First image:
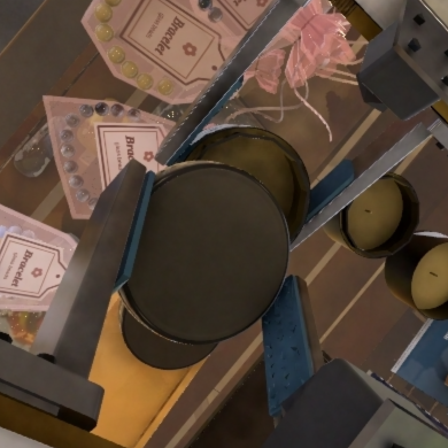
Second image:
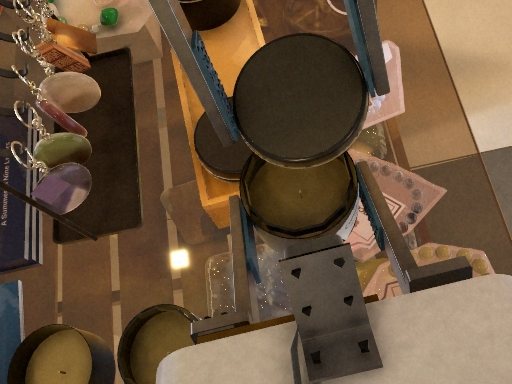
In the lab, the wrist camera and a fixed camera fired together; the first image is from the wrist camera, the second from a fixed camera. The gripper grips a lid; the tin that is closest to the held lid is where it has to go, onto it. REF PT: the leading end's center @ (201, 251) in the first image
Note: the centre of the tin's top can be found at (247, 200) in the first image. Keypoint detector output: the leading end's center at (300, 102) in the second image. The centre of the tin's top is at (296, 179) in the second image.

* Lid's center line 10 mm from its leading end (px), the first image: (211, 255)
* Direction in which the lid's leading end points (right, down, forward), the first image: [-0.43, -0.09, 0.90]
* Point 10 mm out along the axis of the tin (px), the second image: (294, 171)
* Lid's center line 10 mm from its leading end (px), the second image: (297, 95)
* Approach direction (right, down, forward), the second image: [0.18, 0.38, 0.91]
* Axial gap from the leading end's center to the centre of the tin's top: 30 mm
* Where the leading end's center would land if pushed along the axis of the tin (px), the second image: (306, 132)
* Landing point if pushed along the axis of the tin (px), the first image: (190, 232)
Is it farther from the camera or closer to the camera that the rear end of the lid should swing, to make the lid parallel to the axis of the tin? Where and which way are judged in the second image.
Farther
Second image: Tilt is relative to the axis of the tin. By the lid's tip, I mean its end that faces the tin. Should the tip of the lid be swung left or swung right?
It should be swung left.
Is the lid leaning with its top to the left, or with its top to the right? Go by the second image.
Top to the left
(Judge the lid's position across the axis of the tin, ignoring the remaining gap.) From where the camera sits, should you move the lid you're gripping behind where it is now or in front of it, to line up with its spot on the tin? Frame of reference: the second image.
In front
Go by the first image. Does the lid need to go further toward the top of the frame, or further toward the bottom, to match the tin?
Further toward the top
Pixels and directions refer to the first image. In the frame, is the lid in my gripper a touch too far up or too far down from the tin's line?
down
